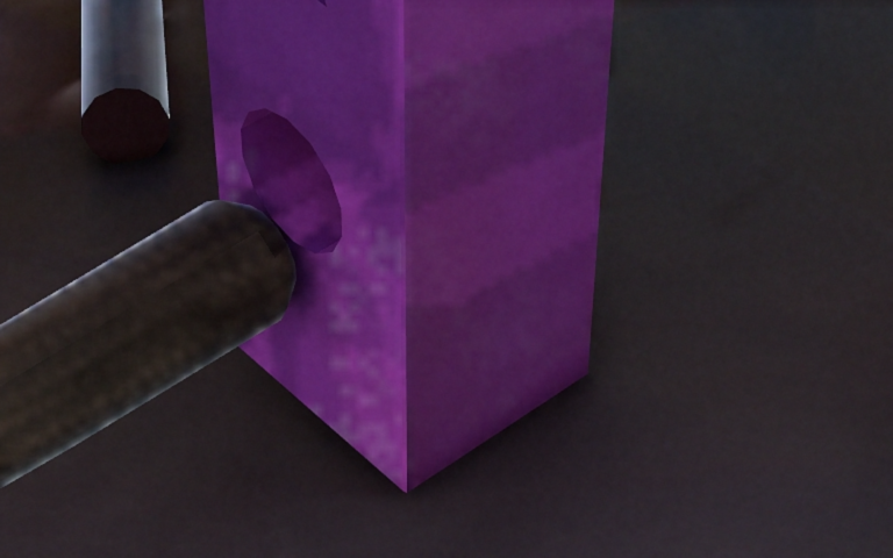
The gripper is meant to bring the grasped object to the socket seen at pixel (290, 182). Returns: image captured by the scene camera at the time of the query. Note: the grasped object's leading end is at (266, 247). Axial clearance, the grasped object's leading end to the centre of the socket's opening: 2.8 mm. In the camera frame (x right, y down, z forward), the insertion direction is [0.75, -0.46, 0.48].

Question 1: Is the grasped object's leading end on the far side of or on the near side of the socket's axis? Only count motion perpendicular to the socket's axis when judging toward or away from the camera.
far side
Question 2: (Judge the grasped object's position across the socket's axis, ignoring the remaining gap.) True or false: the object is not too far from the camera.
False
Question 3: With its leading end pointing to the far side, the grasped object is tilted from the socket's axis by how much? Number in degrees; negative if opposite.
-1
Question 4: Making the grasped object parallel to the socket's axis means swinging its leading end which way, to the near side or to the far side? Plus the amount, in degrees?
far side, 1 deg
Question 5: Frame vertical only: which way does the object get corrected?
Toward the top
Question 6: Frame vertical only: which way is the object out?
Toward the bottom
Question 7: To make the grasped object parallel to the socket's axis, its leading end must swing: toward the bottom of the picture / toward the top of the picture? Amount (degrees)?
down, 1 deg
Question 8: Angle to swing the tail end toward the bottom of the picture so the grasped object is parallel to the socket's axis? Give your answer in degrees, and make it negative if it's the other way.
-1
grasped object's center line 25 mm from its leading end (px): (170, 305)
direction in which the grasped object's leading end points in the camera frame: [0.75, -0.48, 0.46]
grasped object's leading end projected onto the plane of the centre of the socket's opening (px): (276, 241)
